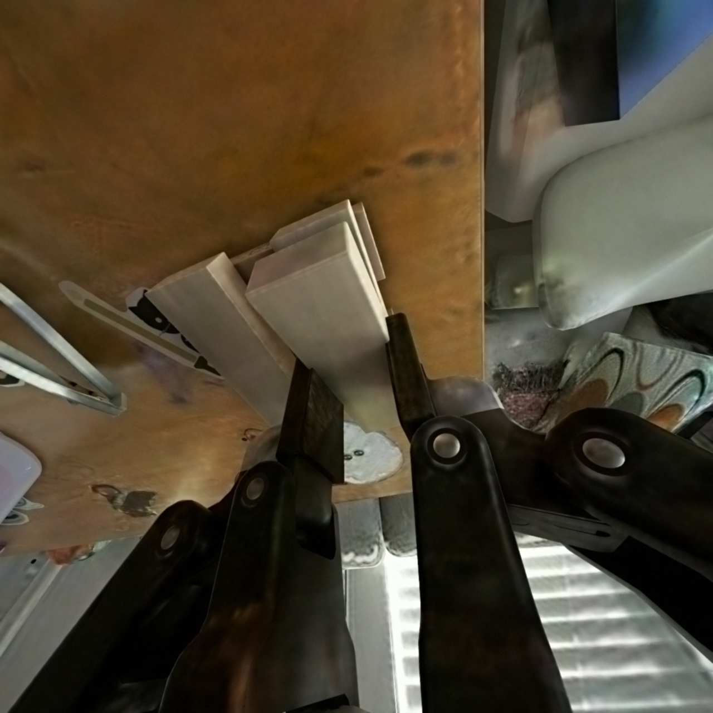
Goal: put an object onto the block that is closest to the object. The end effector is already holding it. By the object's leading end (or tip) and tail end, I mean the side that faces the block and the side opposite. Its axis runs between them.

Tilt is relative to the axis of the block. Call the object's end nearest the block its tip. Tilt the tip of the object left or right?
Right
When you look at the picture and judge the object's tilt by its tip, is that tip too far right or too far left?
The tip is too far left.
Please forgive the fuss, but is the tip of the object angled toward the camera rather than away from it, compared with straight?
Yes
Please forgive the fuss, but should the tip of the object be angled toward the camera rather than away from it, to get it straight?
No
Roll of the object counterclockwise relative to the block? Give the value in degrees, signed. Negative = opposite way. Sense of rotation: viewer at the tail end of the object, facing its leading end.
2
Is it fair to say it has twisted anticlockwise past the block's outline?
Yes
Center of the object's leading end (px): [356, 342]
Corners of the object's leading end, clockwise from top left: [254, 260], [346, 218], [415, 388], [362, 403]
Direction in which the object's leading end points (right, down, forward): [-0.08, -0.75, 0.66]
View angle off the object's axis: 46°
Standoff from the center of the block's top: 7.2 mm
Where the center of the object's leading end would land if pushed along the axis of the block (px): [356, 330]
